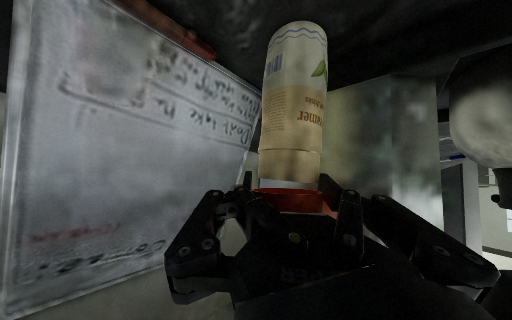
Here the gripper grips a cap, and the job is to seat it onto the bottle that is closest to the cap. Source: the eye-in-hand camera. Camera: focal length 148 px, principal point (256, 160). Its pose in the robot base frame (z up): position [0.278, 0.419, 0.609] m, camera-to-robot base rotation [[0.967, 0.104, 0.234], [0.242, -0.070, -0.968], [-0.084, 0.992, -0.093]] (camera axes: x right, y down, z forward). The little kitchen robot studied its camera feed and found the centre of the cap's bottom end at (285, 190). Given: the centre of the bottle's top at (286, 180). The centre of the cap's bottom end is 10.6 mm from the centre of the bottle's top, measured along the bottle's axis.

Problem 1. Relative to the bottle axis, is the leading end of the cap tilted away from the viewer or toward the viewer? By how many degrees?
1 degree away
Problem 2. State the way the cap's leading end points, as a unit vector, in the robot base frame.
[-0.05, -0.04, -1.00]
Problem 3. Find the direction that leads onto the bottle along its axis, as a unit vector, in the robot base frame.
[0.00, 0.00, -1.00]
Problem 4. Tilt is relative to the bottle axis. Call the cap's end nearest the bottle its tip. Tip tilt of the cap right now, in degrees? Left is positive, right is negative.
+4°
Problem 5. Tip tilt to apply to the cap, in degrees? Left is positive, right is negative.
-4°
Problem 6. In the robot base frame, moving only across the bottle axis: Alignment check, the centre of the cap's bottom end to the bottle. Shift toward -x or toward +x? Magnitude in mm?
5.9 mm +x
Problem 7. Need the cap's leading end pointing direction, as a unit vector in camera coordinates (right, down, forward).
[0.02, -0.99, 0.11]
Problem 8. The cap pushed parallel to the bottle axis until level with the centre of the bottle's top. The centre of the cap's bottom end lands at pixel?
(286, 180)
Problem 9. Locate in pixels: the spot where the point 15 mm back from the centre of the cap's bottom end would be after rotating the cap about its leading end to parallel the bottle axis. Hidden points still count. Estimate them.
(284, 204)
